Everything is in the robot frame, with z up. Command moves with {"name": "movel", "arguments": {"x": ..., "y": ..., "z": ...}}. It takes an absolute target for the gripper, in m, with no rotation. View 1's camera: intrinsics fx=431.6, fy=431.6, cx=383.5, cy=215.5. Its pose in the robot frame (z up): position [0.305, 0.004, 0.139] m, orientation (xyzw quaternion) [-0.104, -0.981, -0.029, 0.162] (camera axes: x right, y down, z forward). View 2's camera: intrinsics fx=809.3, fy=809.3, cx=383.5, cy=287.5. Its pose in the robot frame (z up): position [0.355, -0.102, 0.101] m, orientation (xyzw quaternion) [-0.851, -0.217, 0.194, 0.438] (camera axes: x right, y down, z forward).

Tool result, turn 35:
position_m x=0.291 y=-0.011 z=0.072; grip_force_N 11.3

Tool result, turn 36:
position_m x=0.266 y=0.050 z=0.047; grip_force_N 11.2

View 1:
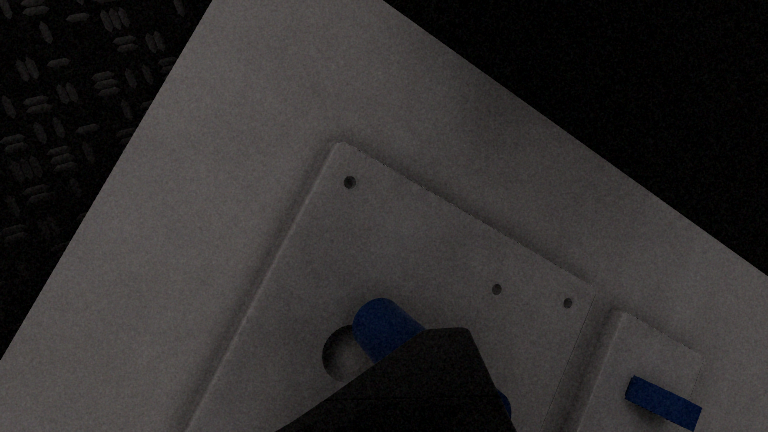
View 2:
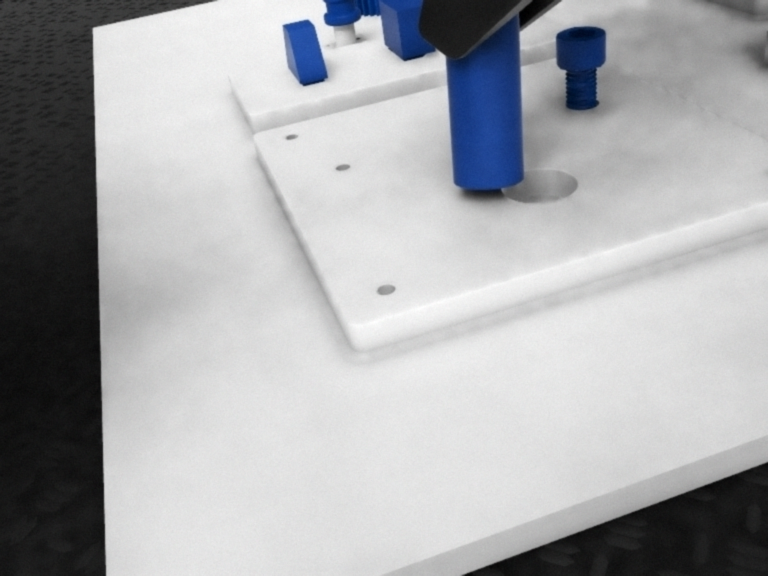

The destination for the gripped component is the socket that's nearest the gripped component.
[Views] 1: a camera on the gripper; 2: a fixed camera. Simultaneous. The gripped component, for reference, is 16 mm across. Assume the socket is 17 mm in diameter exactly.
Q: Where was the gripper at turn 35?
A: x=0.291 y=-0.011 z=0.072
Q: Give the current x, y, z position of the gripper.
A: x=0.266 y=0.050 z=0.047
